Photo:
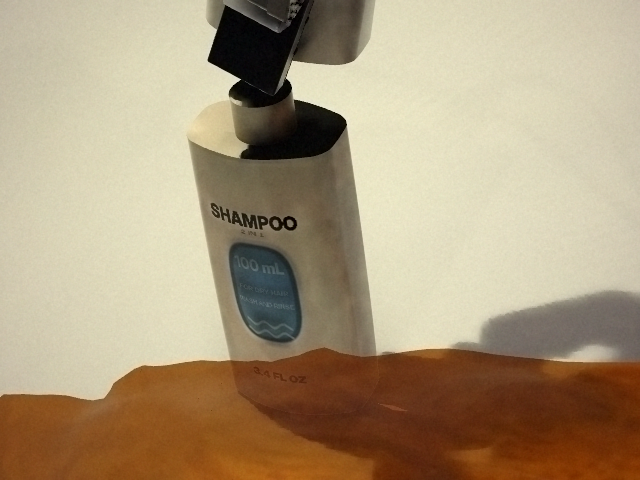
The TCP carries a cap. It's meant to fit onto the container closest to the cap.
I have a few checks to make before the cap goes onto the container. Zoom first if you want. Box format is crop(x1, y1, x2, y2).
crop(130, 0, 400, 270)
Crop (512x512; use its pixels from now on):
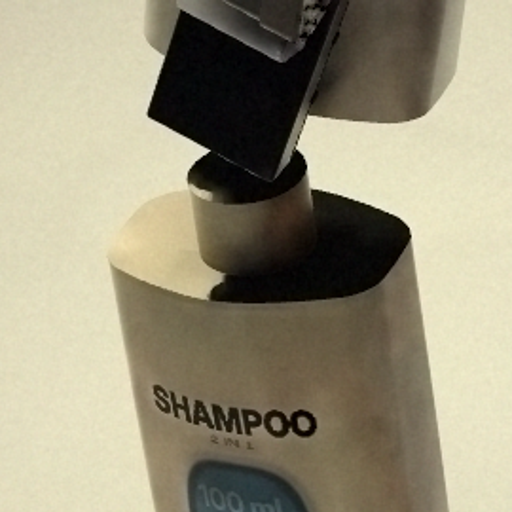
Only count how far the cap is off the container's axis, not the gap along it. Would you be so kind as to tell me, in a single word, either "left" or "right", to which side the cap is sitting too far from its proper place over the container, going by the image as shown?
right
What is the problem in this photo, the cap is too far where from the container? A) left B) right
B
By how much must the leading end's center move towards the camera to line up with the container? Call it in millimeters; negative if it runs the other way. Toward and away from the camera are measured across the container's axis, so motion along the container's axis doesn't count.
2.9
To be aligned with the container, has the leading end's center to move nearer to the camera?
Yes
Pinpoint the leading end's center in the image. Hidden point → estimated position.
(299, 47)
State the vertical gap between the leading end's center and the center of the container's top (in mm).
17.7 mm
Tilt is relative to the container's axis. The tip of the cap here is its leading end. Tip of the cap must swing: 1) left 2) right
2
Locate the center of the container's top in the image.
(246, 171)
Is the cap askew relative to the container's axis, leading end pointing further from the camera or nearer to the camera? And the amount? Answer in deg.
Further, 7°
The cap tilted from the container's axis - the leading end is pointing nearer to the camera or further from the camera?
Further
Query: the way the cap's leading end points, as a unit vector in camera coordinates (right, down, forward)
[-0.09, 0.75, 0.66]
